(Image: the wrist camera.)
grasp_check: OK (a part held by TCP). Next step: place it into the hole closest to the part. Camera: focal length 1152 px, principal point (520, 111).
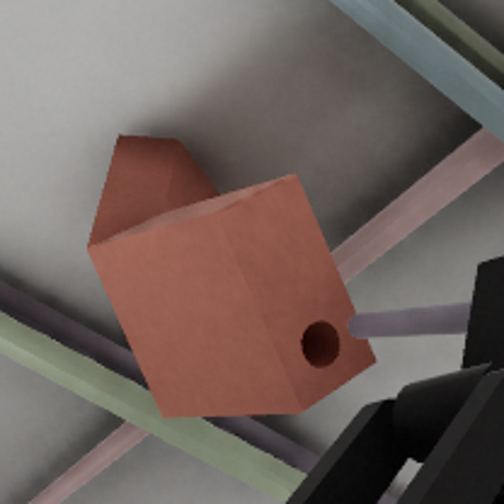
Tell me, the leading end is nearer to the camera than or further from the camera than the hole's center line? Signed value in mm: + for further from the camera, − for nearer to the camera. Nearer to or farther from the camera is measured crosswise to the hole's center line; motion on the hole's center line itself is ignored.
+0.1
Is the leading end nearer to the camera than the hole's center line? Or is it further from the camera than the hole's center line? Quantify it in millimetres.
0.1 mm further
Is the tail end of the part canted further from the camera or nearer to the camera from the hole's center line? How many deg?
6 deg further
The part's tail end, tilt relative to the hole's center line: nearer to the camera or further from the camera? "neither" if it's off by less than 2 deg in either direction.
further
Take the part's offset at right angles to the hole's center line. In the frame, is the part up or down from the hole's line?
It's up from the line in the frame.
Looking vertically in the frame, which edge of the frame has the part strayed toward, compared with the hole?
The top edge
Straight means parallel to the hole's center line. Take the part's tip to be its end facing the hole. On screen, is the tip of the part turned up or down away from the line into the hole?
up
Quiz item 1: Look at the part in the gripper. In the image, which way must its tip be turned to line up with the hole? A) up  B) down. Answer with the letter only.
B
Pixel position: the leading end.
(353, 326)
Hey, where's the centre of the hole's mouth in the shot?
(321, 344)
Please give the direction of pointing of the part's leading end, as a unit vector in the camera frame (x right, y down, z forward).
[-0.76, 0.17, 0.63]
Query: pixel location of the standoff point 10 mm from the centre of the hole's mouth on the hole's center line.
(361, 339)
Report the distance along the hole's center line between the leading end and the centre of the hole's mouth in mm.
8.3 mm
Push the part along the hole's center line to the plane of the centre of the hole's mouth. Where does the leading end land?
(320, 330)
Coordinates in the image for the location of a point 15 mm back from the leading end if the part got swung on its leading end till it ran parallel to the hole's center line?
(420, 318)
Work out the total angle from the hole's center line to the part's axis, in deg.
7
